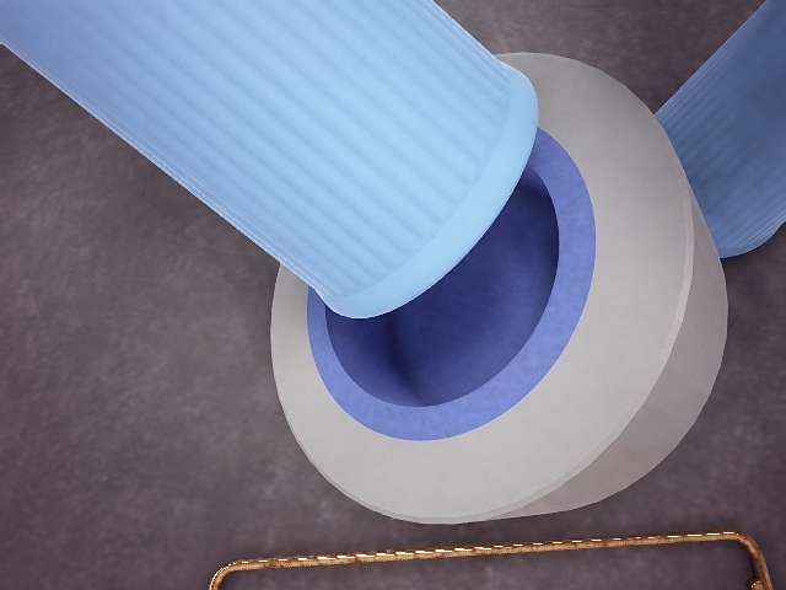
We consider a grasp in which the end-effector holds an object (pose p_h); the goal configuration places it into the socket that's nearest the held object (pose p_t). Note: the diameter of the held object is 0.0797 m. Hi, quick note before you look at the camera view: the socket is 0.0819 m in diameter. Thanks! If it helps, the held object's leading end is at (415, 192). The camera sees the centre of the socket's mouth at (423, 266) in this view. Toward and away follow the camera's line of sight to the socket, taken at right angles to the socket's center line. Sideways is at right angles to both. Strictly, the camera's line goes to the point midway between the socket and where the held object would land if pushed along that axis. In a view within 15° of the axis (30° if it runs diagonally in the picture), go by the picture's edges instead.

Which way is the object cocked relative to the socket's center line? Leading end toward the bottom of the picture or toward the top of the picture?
down

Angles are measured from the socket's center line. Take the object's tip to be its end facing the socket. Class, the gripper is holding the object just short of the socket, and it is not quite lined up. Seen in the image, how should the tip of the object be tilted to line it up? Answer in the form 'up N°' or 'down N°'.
up 5°

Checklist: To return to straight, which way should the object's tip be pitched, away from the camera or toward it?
The tip should be pitched 18° away from the camera.

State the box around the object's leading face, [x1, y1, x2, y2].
[324, 72, 540, 319]

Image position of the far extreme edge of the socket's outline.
(350, 214)

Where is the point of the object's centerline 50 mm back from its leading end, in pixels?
(263, 64)

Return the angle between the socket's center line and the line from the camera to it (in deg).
41 deg

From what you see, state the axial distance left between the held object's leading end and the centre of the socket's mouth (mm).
14.4 mm

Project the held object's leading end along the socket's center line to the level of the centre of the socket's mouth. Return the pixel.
(443, 212)

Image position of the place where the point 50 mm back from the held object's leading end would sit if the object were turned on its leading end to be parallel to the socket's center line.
(273, 88)
